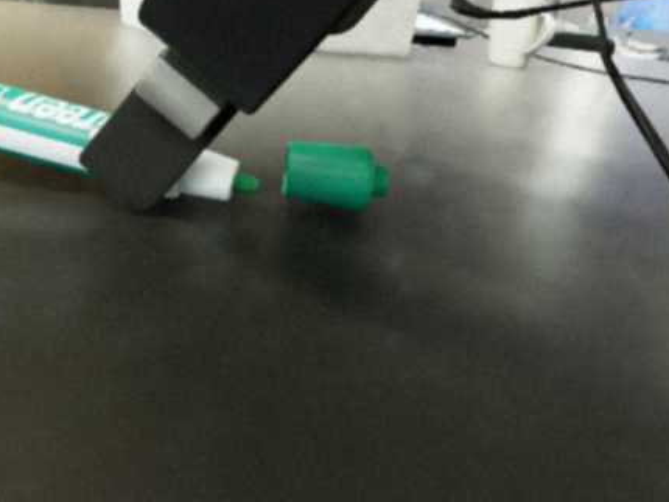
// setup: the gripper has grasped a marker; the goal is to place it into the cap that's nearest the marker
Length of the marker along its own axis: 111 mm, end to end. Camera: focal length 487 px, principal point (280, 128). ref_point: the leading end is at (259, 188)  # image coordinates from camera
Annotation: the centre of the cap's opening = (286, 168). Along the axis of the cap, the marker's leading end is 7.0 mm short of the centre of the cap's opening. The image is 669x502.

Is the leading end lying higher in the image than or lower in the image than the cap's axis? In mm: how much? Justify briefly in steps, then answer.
Leading end at (259, 188), cap at (286, 168)
Gap along the axis ≈ 7.0 mm
Pushed straight in, it lands at (284, 190)
Its miss has a component of 22.1 px toward the bottom of the picture
Scale that way ≈ 3.64 px/mm
Offset = 22.1 / 3.64 = 6.1 mm
Answer: Lower, 6.1 mm

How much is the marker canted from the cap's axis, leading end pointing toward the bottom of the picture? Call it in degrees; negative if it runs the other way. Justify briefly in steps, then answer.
Leading end at (259, 188)
50 mm back along its center line: (80, 140)
If it were straight, that would be at (72, 168)
The difference has a component of 28.8 px toward the top of the picture
At about 3.73 px/mm, that's 28.8 / 3.73 = 7.7 mm
Its rear end leans asin(7.7 / 50) = 9° that way, so its leading end points toward the bottom of the picture
Answer: 9
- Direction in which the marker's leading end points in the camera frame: [0.97, 0.26, -0.02]
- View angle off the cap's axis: 88°
